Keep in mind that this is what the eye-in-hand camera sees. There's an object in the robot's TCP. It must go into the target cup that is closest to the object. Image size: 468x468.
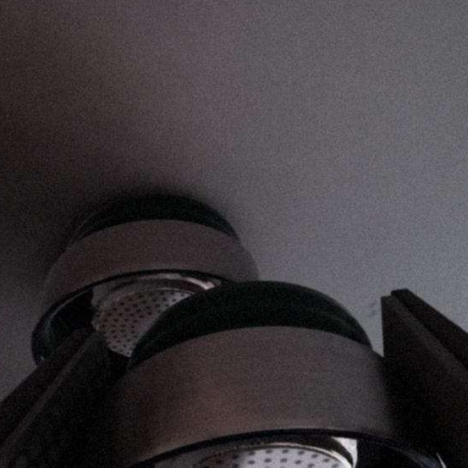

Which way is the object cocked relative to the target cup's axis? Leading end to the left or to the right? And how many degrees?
7° right
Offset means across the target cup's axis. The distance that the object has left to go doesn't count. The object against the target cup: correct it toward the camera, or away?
away
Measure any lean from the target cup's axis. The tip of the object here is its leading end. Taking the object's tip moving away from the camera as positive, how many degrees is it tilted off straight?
10°
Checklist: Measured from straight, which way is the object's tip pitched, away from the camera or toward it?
The tip is pitched 10° away from the camera.
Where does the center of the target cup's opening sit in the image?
[160, 347]
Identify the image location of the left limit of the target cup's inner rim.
[42, 365]
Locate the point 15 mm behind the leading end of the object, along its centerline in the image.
[256, 424]
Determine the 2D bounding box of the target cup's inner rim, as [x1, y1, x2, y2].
[38, 274, 265, 400]
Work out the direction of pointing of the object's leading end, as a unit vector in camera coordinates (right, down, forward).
[-0.11, -0.53, 0.84]
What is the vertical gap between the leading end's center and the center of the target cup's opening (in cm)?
1.90
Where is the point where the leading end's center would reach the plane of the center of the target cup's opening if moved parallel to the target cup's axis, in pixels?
[241, 309]
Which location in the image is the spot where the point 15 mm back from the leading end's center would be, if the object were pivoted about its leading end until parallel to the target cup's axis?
[264, 429]
